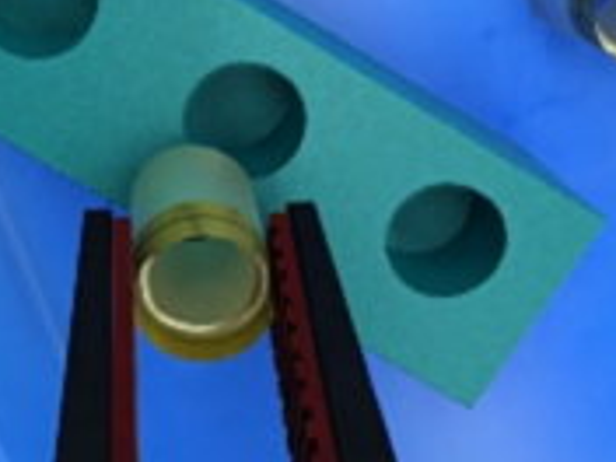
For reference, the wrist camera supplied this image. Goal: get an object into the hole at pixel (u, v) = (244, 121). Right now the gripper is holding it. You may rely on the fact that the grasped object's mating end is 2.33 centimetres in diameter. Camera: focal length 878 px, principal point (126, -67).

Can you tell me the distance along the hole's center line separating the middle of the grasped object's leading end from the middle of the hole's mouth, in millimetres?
2.6

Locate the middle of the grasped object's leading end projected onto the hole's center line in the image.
(246, 126)

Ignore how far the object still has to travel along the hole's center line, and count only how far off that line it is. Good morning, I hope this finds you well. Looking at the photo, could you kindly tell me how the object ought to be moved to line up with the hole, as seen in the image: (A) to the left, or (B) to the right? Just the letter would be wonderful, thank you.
B

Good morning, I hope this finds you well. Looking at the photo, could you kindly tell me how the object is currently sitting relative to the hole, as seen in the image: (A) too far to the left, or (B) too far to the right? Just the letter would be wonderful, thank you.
A

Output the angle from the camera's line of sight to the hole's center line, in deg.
21

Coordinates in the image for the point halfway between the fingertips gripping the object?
(200, 266)

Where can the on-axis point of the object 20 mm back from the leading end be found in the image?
(199, 262)

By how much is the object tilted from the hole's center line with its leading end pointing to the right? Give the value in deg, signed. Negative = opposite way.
2

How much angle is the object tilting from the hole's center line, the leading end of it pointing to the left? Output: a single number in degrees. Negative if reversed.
-2

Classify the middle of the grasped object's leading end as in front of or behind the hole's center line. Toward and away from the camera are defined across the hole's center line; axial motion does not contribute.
Behind

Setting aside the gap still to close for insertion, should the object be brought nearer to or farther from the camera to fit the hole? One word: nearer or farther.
nearer

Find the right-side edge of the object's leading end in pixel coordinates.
(251, 185)

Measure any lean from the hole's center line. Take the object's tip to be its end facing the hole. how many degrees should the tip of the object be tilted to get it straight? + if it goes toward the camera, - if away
-6°

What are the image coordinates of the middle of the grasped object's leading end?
(191, 199)

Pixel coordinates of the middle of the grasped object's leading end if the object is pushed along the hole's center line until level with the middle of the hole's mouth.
(190, 193)

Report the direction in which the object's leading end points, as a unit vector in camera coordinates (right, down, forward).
[0.01, -0.24, 0.97]
